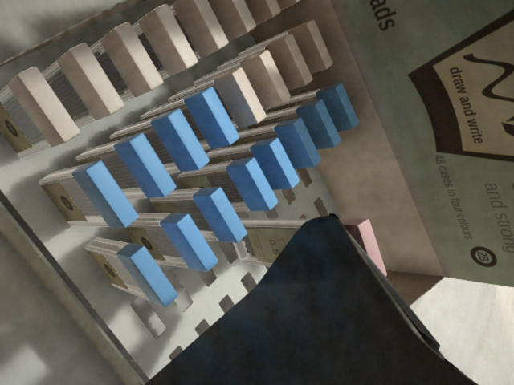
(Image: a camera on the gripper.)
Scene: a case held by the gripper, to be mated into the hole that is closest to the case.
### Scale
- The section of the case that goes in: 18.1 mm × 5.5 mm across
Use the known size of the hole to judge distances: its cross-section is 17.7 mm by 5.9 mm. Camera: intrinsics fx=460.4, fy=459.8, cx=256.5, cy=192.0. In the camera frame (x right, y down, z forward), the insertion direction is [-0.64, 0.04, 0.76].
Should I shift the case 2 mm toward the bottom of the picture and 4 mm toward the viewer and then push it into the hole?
Not yet. Tilt the case's rear end 6° away from the viewer, pivoting on its leading end. Turn it 13° anticlockwise, as seen from its rear end. Then make that move, and slide it straight in.
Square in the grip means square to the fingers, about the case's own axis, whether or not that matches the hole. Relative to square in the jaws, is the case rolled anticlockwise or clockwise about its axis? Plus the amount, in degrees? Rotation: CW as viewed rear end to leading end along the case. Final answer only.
clockwise, 24°
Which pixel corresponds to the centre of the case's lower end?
(237, 240)
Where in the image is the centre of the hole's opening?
(225, 243)
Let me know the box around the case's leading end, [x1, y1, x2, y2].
[224, 217, 249, 263]
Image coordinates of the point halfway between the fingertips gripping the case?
(361, 244)
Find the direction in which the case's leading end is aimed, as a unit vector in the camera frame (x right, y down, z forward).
[-0.56, 0.05, 0.83]
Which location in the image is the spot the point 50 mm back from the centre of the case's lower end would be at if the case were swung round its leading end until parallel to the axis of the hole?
(329, 247)
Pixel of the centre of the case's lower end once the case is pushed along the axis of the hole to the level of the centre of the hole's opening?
(233, 240)
